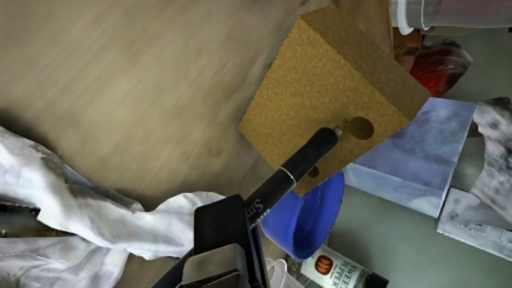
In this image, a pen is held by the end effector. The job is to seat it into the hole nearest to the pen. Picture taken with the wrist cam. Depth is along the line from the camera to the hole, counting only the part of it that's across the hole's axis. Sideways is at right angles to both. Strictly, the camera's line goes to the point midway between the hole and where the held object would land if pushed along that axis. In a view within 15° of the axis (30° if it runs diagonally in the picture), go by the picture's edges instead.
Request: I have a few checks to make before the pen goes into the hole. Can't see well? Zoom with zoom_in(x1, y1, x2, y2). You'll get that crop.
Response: zoom_in(270, 70, 400, 200)
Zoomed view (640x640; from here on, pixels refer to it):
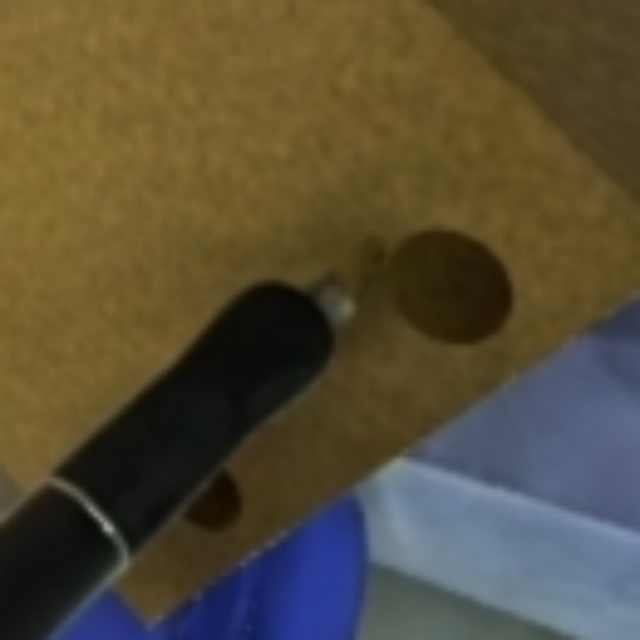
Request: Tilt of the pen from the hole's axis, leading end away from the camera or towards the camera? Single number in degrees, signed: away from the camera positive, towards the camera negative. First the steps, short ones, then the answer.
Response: If it were straight, the pen would be seen about 37° from end-on
It's seen about 53° from end-on
Its tail end leans 53 - 37 = 16° away from the camera, so its leading end points towards the camera
=> -16
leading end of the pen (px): (375, 241)
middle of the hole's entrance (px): (447, 287)
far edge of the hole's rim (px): (408, 323)
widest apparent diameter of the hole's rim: 134 px
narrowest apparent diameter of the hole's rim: 108 px
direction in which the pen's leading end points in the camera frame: [0.72, -0.61, 0.34]
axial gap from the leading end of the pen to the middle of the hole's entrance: 5.3 mm
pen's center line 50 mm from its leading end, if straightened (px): (103, 490)
